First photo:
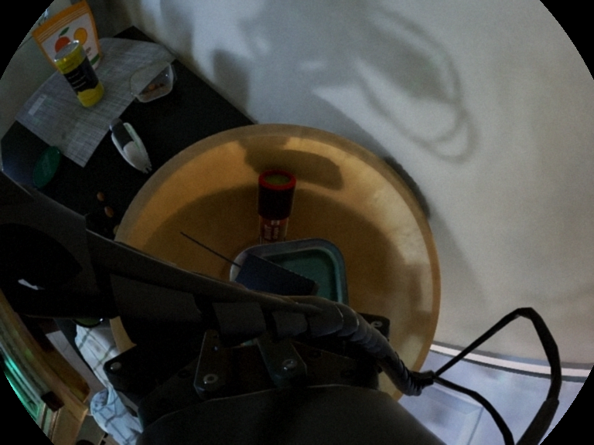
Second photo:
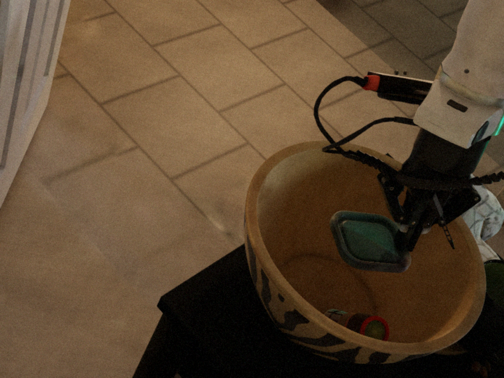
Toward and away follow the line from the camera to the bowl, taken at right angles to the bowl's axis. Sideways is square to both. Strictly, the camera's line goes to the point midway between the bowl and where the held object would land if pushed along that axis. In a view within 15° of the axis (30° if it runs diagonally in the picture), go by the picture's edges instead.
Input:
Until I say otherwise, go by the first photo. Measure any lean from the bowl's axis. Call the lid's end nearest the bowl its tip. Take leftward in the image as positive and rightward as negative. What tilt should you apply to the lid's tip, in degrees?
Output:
-2.0°

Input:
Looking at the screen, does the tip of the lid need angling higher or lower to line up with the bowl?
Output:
Lower

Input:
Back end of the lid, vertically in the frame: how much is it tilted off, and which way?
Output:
7.4°, down

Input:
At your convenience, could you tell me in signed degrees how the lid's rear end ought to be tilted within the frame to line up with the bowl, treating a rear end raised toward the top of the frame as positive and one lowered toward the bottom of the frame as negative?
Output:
+7.4°

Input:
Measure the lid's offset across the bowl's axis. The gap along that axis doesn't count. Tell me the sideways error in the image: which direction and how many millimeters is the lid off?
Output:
Left, 3.4 mm
